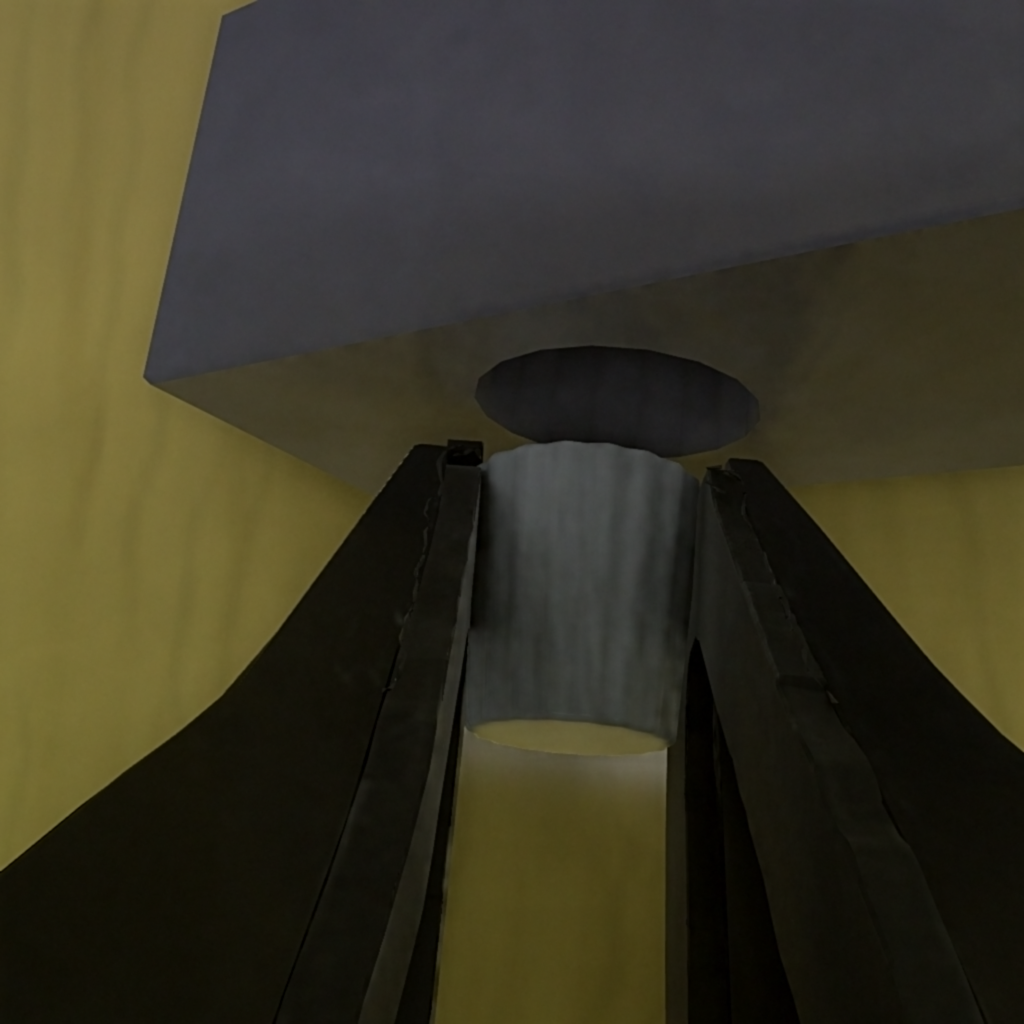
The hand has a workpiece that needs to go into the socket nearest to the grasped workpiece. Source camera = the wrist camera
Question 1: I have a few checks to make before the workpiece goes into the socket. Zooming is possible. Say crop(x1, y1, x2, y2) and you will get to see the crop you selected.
crop(370, 250, 1000, 880)
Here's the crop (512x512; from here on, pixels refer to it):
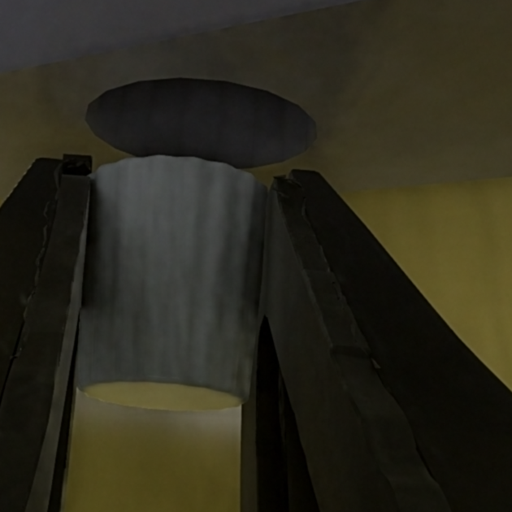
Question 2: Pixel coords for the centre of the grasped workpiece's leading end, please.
[175, 190]
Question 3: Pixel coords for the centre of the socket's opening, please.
[199, 128]
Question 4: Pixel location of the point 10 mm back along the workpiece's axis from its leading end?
[168, 294]
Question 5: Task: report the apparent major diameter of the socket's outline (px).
233
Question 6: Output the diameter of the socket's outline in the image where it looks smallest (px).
89
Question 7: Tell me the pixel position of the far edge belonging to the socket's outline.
[195, 168]
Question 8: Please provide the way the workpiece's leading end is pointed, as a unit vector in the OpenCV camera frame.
[0.08, -0.94, 0.34]
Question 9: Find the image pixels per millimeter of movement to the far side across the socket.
4.3
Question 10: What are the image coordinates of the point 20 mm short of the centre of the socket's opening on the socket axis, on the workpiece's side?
[179, 349]
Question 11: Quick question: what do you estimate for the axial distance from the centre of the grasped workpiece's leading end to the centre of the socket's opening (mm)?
4.5
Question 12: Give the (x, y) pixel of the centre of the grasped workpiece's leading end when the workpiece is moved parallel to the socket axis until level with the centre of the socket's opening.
[179, 144]
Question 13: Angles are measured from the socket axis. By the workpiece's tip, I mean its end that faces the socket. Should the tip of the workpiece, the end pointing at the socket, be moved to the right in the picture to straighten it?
Yes
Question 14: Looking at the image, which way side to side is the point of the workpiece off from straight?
Left
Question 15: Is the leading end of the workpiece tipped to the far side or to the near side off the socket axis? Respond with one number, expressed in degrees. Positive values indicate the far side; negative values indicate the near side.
2.6
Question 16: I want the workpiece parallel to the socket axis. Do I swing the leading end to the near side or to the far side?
near side
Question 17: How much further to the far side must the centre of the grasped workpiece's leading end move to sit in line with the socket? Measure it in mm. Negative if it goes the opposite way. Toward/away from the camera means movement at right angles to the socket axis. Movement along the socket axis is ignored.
-4.3
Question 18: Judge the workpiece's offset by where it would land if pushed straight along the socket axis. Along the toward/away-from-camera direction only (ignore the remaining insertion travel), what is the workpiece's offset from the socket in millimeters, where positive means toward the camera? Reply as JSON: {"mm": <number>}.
{"mm": -4.3}
